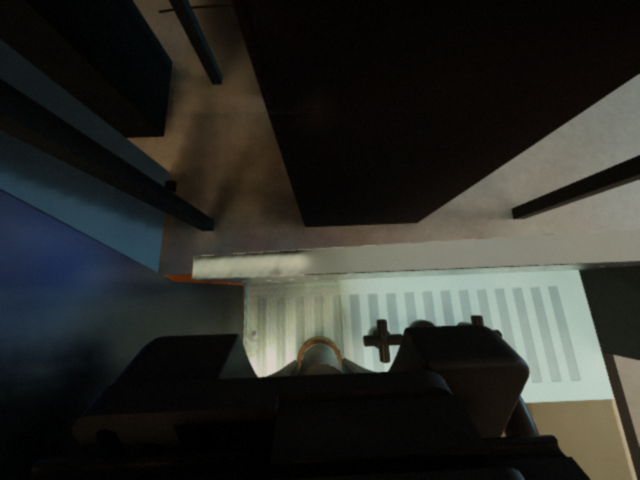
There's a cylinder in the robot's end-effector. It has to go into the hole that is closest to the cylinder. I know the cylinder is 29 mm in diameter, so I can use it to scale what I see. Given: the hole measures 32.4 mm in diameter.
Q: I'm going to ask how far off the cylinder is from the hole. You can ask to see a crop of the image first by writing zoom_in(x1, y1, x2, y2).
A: zoom_in(270, 300, 370, 400)
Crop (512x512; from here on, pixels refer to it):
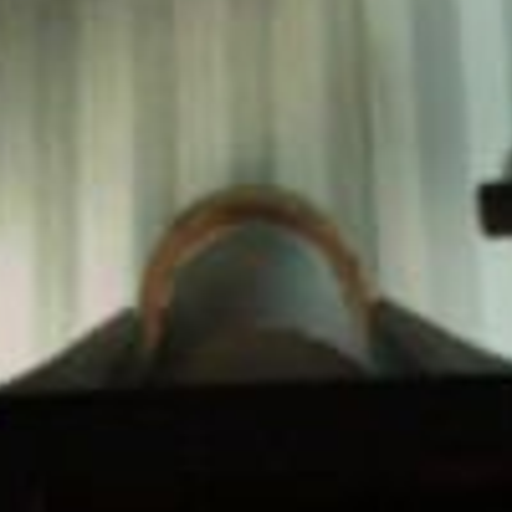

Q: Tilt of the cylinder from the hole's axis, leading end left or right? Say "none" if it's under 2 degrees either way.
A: none

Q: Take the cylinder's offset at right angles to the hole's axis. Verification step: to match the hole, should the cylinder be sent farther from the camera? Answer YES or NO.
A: YES

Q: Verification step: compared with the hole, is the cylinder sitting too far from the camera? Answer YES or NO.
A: NO

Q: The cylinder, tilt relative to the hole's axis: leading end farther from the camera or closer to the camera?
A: Farther

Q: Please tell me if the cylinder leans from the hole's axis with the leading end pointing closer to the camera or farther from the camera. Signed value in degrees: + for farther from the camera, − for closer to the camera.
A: 6

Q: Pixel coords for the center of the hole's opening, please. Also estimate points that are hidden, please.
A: [253, 327]

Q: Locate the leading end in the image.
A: [253, 321]

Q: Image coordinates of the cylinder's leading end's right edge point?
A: [341, 319]

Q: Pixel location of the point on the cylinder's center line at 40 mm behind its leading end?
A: [257, 377]

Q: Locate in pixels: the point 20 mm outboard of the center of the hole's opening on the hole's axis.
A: [254, 369]

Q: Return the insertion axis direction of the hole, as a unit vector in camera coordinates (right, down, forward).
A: [-0.01, 0.21, 0.98]

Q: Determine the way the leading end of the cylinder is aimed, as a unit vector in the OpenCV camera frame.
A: [-0.01, 0.32, 0.95]

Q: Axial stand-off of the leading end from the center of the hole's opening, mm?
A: Hard to tell from this far: probably 0 to 9 mm. A closer look would help.

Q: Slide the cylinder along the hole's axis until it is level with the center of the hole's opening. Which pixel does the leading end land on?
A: [253, 311]

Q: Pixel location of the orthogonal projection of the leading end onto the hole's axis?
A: [253, 337]
